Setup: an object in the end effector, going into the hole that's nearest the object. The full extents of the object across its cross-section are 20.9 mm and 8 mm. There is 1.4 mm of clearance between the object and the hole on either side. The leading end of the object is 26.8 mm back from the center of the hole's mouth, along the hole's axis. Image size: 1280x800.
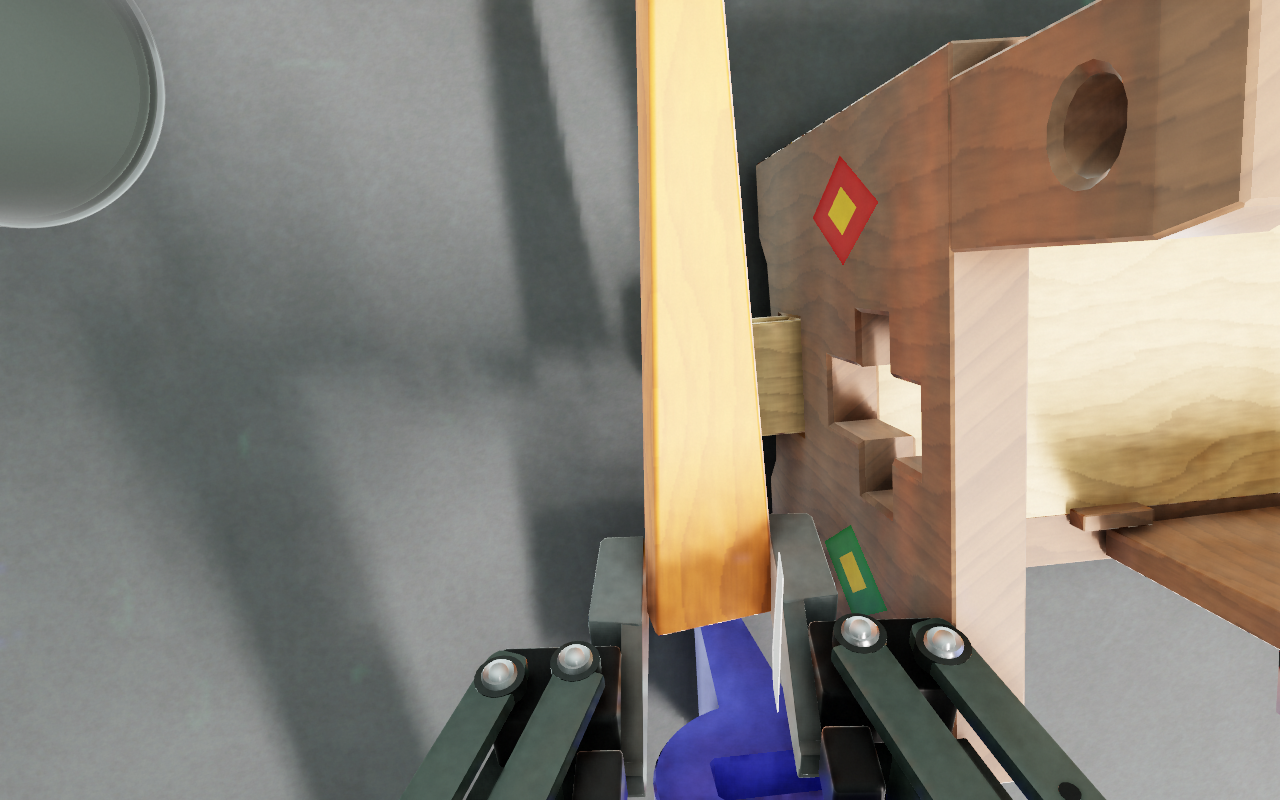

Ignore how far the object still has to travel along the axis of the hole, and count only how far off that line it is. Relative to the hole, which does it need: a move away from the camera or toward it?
toward
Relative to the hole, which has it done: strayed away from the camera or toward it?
away
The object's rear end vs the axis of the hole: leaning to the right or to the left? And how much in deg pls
0 deg
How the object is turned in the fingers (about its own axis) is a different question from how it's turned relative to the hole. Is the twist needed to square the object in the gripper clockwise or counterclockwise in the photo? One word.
clockwise
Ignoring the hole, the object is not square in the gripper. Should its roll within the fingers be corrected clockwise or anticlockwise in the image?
Clockwise
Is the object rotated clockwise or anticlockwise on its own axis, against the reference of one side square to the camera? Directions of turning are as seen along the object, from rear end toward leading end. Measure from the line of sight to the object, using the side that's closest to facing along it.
anticlockwise
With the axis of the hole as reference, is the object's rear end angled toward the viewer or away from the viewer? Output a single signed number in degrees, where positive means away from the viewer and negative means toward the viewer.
-12
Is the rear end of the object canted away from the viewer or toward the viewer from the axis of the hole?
toward
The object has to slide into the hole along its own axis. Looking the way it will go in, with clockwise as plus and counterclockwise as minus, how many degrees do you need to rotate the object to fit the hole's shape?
+8°
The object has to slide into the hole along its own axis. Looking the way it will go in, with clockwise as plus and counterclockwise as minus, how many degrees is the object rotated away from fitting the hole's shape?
-8°
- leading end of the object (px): [711, 612]
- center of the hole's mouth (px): [783, 771]
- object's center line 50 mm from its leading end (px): [695, 325]
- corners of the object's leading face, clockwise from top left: [645, 610], [760, 586], [778, 613], [657, 640]
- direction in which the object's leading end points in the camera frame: [0.08, 0.93, 0.37]
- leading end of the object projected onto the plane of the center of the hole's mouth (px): [718, 756]
